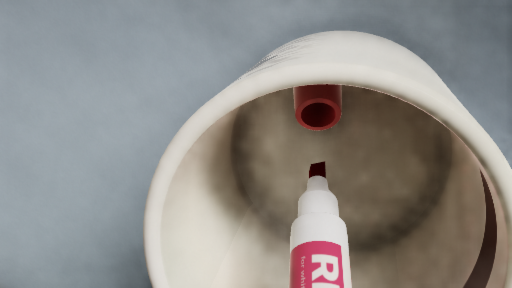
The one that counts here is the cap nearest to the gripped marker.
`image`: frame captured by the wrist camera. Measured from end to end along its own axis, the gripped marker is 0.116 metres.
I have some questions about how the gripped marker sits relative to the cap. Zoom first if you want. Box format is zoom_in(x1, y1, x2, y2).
zoom_in(240, 40, 440, 240)
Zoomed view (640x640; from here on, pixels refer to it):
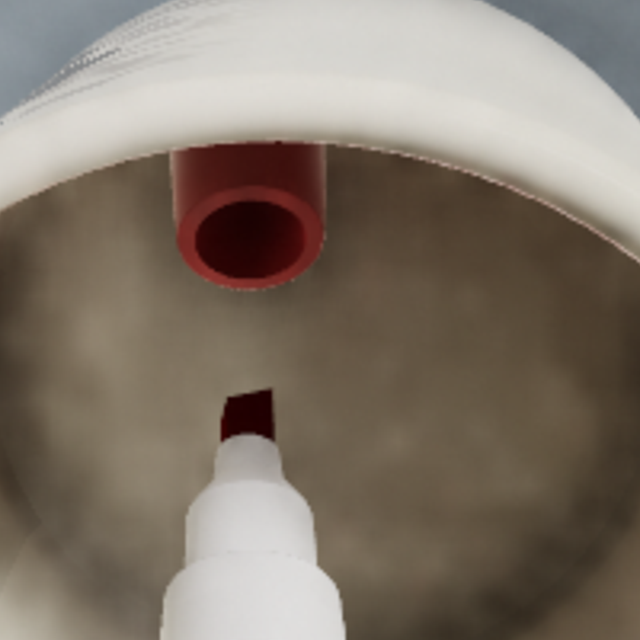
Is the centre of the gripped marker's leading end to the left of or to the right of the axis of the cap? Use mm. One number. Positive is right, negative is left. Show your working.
Leading end at (251, 397), cap at (250, 240)
Gap along the axis ≈ 24.3 mm
Pushed straight in, it lands at (245, 229)
Its miss has a component of 4.2 px left
Scale that way ≈ 9.1 px/mm
Offset = 4.2 / 9.1 = 0.5 mm
So: -0.5
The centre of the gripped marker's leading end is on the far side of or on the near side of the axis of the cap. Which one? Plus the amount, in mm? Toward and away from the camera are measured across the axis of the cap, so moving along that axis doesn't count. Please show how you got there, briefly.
Leading end at (251, 397), cap at (250, 240)
Gap along the axis ≈ 24.3 mm
Pushed straight in, it lands at (245, 229)
Its miss has a component of 11.9 px to the near side
Scale that way ≈ 6.47 px/mm
Offset = 11.9 / 6.47 = 1.8 mm
So: near side, 1.8 mm
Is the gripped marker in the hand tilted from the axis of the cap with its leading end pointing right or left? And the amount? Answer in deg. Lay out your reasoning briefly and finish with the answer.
Leading end at (251, 397)
20 mm back along its center line: (256, 560)
If it were straight, that would be at (258, 564)
The difference has a component of 1.1 px left
At about 10.98 px/mm, that's 1.1 / 10.98 = 0.1 mm
Its back end leans asin(0.1 / 20) = 0° that way
So: 0 degrees
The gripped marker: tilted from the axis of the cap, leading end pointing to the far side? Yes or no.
yes
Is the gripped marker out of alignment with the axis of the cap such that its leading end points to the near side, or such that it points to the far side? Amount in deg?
far side, 2 degrees
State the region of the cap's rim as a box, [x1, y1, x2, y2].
[194, 200, 306, 279]
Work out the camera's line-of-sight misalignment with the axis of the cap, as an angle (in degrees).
45 degrees
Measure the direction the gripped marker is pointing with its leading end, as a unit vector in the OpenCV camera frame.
[0.06, -0.72, 0.70]
